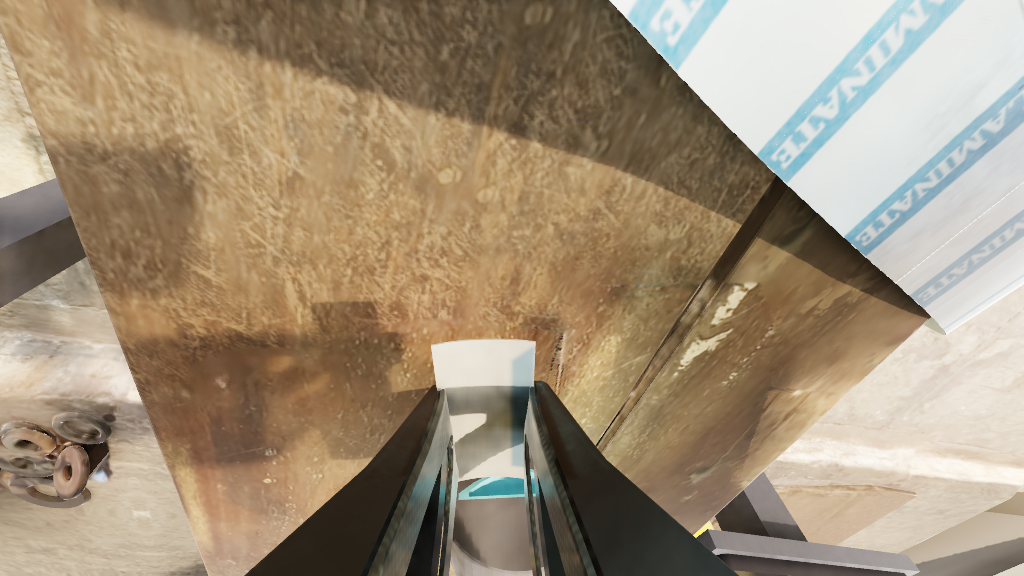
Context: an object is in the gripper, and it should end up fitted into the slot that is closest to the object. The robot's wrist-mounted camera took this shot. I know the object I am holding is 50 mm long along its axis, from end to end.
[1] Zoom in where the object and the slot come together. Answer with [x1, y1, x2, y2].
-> [400, 280, 630, 510]
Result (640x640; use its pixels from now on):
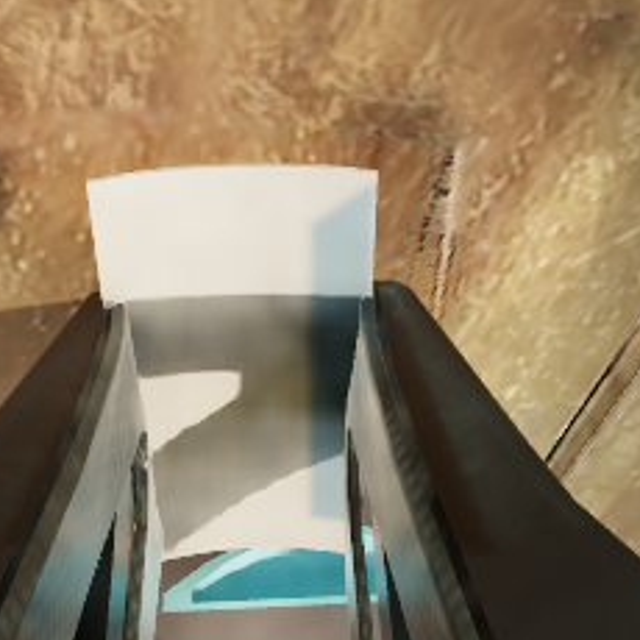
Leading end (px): [249, 552]
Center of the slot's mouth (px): [325, 562]
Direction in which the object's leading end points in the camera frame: [0.00, 0.86, 0.52]
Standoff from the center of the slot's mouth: 3.2 mm
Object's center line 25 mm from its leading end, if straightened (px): [245, 400]
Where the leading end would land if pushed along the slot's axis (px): [250, 569]
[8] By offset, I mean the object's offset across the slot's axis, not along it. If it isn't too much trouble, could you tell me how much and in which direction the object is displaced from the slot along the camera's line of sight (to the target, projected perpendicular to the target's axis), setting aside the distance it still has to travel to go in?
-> 0.7 mm toward the camera
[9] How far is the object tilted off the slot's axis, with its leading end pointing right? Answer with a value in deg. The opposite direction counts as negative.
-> +1
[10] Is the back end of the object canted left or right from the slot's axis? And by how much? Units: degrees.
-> 1 degree left
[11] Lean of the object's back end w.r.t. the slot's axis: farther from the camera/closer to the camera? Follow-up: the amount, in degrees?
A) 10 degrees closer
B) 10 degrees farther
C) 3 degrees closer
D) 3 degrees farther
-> D
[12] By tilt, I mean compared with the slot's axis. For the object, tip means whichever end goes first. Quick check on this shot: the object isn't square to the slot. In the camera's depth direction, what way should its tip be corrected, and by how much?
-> Away from the camera, 3°
